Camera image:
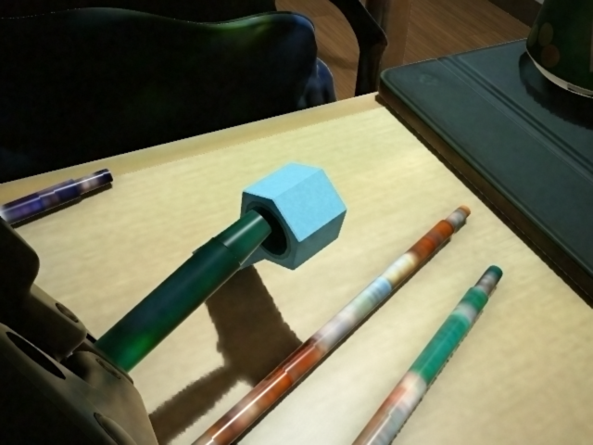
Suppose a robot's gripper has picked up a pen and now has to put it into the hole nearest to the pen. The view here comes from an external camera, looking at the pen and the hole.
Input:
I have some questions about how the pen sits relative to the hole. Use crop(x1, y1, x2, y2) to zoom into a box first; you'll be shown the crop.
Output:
crop(120, 140, 310, 330)
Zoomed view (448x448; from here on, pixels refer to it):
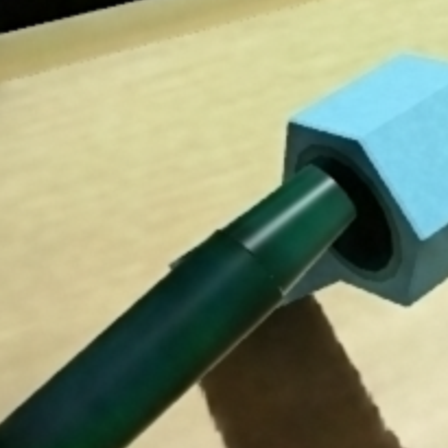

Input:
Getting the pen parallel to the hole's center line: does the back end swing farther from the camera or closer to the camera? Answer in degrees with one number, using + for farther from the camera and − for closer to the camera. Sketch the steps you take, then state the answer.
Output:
If it were straight, the pen would be seen about 61° from end-on
It's seen about 76° from end-on
Its back end leans 76 - 61 = 15° farther from the camera, so its leading end points closer to the camera
Final answer: -15

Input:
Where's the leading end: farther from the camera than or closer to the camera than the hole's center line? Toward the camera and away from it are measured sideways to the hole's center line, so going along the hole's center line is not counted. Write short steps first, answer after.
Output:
Leading end at (332, 190), hole at (346, 214)
Gap along the axis ≈ 2.6 mm
Pushed straight in, it lands at (347, 180)
Its miss has a component of 19.4 px closer to the camera
Scale that way ≈ 3.86 px/mm
Offset = 19.4 / 3.86 = 5.0 mm
Final answer: Closer

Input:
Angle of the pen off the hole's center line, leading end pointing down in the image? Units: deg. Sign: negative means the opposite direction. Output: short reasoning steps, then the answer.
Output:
Leading end at (332, 190)
30 mm back along its center line: (148, 358)
If it were straight, that would be at (132, 317)
The difference has a component of 43.4 px down in the image
At about 8.79 px/mm, that's 43.4 / 8.79 = 4.9 mm
Its back end leans asin(4.9 / 30) = 9° that way, so its leading end points up in the image
Final answer: -9

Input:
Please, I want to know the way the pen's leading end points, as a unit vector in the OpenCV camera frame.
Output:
[0.70, -0.65, 0.29]

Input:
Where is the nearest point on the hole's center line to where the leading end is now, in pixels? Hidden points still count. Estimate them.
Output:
(331, 224)
